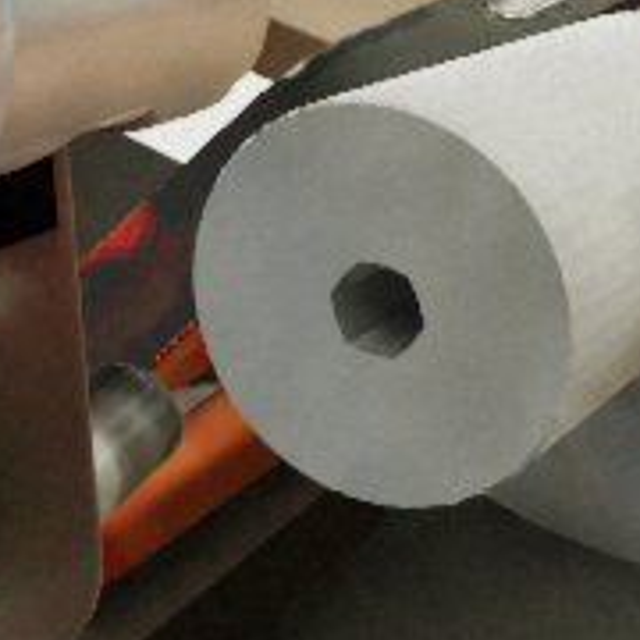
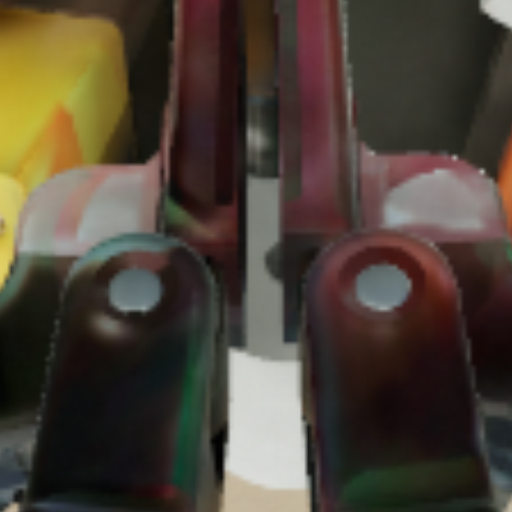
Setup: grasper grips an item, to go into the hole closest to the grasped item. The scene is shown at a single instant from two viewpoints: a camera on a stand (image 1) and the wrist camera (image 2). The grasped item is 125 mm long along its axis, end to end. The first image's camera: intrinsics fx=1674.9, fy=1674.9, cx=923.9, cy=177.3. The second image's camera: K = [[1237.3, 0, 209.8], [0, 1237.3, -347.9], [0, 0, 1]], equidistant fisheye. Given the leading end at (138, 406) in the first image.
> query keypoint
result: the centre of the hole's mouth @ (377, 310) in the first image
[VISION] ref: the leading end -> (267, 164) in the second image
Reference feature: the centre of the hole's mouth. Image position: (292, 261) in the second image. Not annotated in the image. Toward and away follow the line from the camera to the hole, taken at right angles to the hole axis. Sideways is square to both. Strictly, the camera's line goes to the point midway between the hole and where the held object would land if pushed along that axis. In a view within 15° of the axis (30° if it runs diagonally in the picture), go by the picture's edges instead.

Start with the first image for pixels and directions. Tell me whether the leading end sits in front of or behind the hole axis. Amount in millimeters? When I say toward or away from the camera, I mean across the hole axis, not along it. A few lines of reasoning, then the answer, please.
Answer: The first image: leading end at (138, 406), hole at (377, 310)
The second image: leading end at (267, 164), hole at (292, 261)
Let g be the gap along the axis, d the offset away from the first image's camera, and s the offset downward in the first image
s ≈ -1.7 mm
In the first image it looks 14.1 mm out along the axis: 0.59 g + 0.81 d + 0.01 s = 14.1
In the second image it looks -3.0 mm across the axis (right is positive): 0.84 d - 0.54 s = -3.0
Solving: g = 30.3 mm, d = -4.7 mm
Answer: In front, 4.7 mm
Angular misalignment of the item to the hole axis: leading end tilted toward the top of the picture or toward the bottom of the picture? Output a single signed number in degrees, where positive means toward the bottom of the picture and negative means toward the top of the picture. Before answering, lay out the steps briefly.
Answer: Leading end at (138, 406)
10 mm back along its center line: (18, 513)
If it were straight, that would be at (8, 472)
The difference has a component of 40.9 px toward the bottom of the picture
At about 19.03 px/mm, that's 40.9 / 19.03 = 2.1 mm
Its rear end leans asin(2.1 / 10) = 12° that way, so its leading end points toward the top of the picture
Answer: -12
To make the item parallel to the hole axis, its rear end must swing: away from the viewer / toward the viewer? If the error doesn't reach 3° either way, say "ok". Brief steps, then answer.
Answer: If it were straight, the item would be seen about 44° from end-on
It's seen about 52° from end-on
Its rear end leans 52 - 44 = 8° away from the viewer, so its leading end points toward the viewer
Answer: Toward
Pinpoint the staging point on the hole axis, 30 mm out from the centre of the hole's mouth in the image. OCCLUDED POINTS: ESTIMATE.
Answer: (98, 459)
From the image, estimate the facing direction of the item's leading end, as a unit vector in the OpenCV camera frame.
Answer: [0.23, -0.45, 0.86]
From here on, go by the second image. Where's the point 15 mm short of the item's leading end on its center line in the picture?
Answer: (264, 65)
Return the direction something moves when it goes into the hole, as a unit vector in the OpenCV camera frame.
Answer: [0.05, 0.85, 0.52]
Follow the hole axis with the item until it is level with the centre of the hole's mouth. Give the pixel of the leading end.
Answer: (270, 285)
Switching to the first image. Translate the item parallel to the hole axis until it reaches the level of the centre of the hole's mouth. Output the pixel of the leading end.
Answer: (412, 266)
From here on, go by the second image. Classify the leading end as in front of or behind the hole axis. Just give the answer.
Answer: In front
